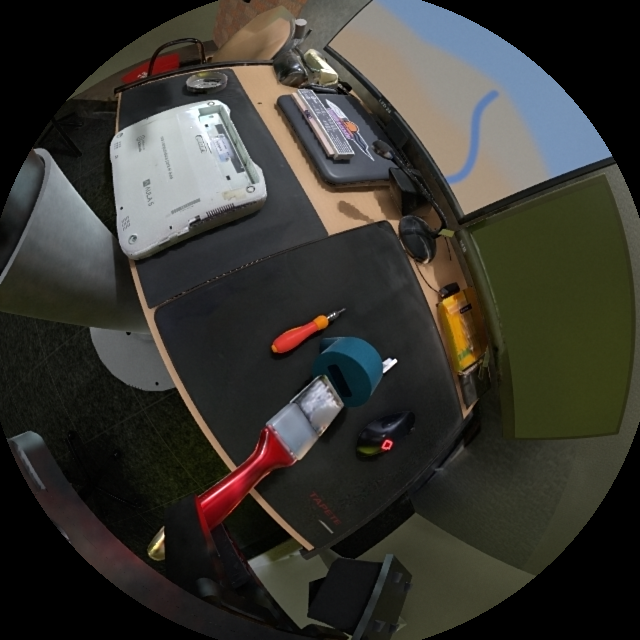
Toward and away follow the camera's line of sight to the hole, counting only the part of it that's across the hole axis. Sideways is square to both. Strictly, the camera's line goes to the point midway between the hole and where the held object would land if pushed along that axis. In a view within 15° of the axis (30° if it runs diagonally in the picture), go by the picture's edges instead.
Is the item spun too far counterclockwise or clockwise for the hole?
Counterclockwise
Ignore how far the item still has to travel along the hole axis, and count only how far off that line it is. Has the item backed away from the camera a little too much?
No
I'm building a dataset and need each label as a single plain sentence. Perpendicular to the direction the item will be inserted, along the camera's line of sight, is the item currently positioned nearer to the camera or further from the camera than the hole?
It is positioned nearer to the camera.
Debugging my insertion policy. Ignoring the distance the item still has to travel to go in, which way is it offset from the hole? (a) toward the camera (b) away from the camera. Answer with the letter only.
a
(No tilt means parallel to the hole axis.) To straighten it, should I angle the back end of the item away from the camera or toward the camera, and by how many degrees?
Away from the camera, 2 degrees
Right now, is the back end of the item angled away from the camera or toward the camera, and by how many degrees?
Toward the camera, 2 degrees
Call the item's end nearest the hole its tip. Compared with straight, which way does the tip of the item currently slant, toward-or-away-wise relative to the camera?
Away from the camera
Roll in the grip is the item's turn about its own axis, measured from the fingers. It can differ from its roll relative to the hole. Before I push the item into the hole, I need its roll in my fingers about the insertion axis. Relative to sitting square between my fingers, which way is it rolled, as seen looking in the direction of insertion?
Counterclockwise
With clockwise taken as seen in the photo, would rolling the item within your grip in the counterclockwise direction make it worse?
Yes
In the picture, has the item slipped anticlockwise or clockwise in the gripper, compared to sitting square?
anticlockwise
